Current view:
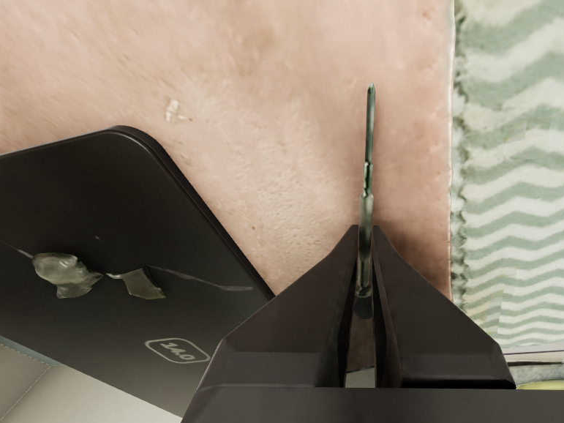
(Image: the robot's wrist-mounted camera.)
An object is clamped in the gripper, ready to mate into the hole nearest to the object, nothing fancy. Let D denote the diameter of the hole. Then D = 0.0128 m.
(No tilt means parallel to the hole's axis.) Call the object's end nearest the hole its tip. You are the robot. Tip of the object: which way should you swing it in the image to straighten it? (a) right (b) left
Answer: a
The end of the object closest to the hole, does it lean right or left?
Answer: It leans left.
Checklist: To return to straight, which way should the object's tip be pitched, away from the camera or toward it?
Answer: The tip should be pitched 4° away from the camera.
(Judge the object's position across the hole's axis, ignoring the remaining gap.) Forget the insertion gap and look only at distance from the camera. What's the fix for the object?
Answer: Move it toward the camera.
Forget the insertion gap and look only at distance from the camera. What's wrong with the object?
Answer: Too far from the camera.
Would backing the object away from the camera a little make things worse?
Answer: Yes
